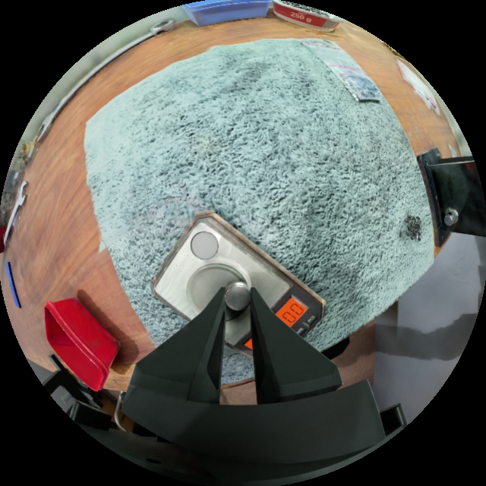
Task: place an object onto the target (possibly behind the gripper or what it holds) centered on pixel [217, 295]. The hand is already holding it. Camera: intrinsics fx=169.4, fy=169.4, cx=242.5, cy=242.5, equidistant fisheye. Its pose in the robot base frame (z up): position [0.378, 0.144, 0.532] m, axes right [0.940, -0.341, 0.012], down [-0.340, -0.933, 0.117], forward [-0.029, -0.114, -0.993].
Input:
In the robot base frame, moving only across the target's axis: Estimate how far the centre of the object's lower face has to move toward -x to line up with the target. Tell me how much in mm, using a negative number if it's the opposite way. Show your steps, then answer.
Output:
Move to the right ≈ -14.0 mm, along [0.86, -0.52, 0.00]
Move away from the viewer ≈ 6.5 mm, along [-0.52, -0.86, 0.00]
x: -14.0 × 0.86 + 6.5 × -0.52 = -15.4 mm
Answer: +15.4
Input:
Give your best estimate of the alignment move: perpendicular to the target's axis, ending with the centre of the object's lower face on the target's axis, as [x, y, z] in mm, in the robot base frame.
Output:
[-15.3, 1.7, 0.0]
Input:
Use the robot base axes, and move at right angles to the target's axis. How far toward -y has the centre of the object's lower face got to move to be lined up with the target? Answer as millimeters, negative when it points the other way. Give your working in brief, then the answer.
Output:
Move to the right ≈ -14.0 mm, along [0.86, -0.52, 0.00]
Move away from the viewer ≈ 6.5 mm, along [-0.52, -0.86, 0.00]
y: -14.0 × -0.52 + 6.5 × -0.86 = 1.7 mm
Answer: -1.7
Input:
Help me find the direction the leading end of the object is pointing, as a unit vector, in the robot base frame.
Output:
[-0.03, -0.08, -1.00]
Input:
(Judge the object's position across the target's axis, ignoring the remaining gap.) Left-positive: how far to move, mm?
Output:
14.0 mm
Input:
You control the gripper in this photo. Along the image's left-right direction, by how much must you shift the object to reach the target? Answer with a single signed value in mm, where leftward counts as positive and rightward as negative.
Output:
+14.0 mm
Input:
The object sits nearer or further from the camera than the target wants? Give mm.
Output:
Nearer, 6.5 mm.
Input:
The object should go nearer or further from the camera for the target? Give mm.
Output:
Further, 6.5 mm.
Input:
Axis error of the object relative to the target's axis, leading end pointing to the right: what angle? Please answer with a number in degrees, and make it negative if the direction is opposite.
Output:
+1
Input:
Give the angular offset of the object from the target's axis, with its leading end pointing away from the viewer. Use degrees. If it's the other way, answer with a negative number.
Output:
+4
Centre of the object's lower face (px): [238, 293]
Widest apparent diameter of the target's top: 64 px
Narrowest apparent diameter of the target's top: 56 px
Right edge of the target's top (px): [248, 301]
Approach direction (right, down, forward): [-0.01, -0.12, 0.99]
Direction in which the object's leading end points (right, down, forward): [-0.01, -0.04, 1.00]
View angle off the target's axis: 26°
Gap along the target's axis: 3.6 mm
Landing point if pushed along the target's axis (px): [238, 290]
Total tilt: 5°
